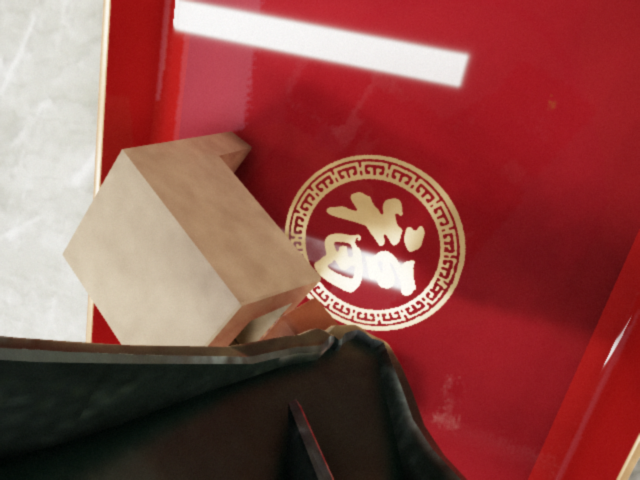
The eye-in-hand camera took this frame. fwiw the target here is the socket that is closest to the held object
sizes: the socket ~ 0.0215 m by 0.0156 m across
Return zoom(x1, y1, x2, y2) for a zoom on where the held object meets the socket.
zoom(160, 200, 370, 410)
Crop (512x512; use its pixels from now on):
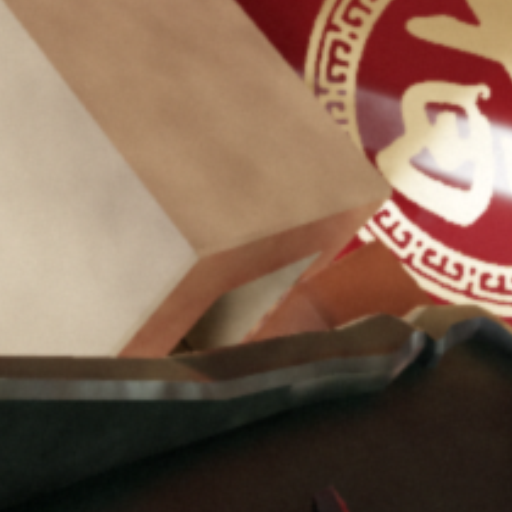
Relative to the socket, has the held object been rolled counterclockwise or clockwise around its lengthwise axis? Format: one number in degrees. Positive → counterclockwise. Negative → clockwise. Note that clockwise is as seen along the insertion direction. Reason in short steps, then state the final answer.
Across its leading end, its midline runs from (230, 373) to (338, 242)
Matched to the socket, that would run from (230, 373) to (339, 242)
So it's rolled about 0°
=> 0
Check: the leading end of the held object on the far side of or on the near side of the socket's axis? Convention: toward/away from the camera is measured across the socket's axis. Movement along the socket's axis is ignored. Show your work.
Leading end at (282, 310), socket at (217, 334)
Gap along the axis ≈ 4.0 mm
Pushed straight in, it lands at (257, 277)
Its miss has a component of 21.1 px to the near side
Scale that way ≈ 2.45 px/mm
Offset = 21.1 / 2.45 = 8.6 mm
=> Near side
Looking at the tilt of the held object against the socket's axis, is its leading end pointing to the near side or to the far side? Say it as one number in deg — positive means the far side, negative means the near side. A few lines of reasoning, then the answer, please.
Leading end at (282, 310)
10 mm back along its center line: (349, 395)
If it were straight, that would be at (349, 396)
The difference has a component of 1.0 px to the near side
At about 1.47 px/mm, that's 1.0 / 1.47 = 0.7 mm
Its back end leans asin(0.7 / 10) = 4° that way, so its leading end points to the far side
=> 4
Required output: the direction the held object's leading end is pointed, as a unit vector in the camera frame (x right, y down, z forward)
[-0.62, -0.70, 0.35]
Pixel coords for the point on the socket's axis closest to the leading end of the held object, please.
(241, 366)
